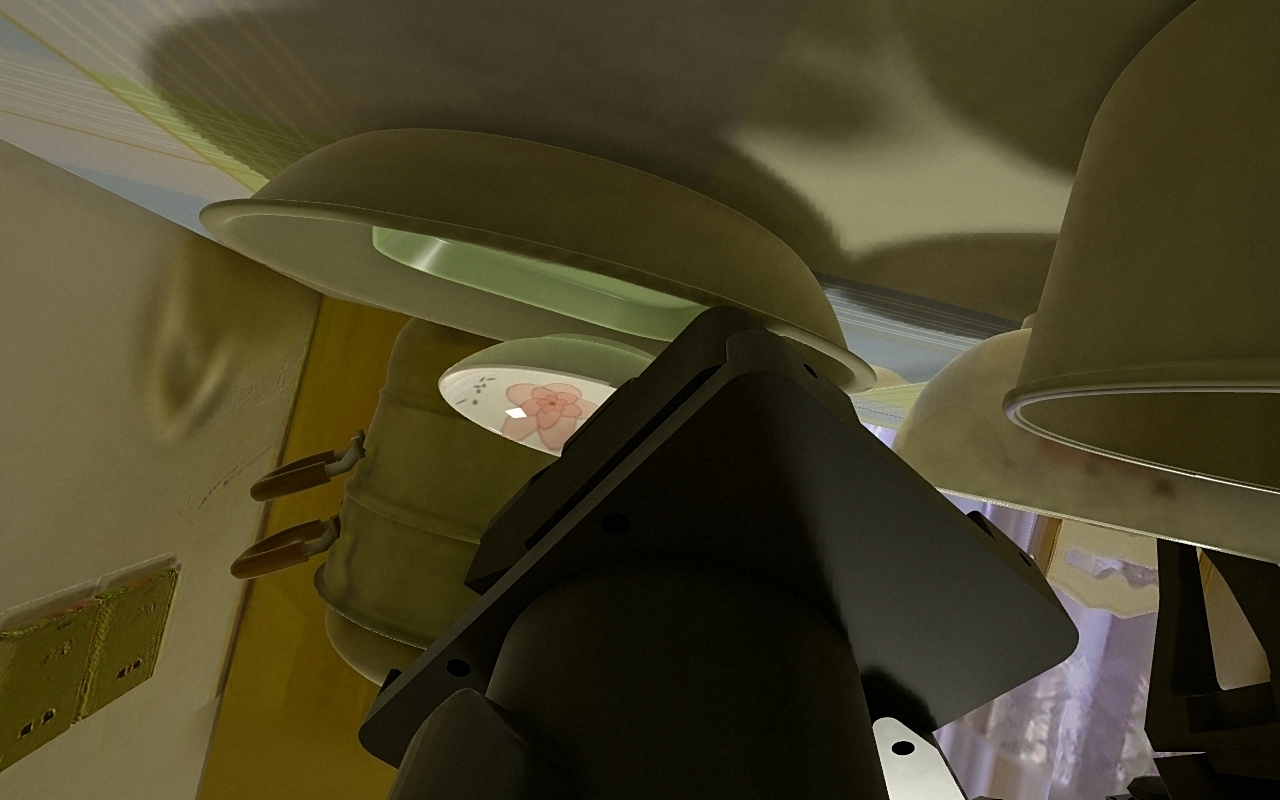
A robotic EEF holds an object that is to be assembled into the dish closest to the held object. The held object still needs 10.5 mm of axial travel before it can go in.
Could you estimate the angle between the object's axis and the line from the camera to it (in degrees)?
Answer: 69.6°

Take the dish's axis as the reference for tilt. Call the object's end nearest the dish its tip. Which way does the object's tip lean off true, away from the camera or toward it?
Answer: Away

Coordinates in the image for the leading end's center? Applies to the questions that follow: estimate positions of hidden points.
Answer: [605, 369]

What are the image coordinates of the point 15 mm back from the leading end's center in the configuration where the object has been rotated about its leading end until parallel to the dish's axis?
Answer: [595, 412]

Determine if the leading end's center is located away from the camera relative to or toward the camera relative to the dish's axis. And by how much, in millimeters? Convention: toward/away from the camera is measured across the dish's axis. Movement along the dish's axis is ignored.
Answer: Can't tell exactly from this view: probably between 6 mm toward and 6 mm away. I'd look again from closer, or from another side.

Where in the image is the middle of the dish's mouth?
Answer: [557, 328]

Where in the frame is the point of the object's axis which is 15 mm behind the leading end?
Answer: [594, 410]
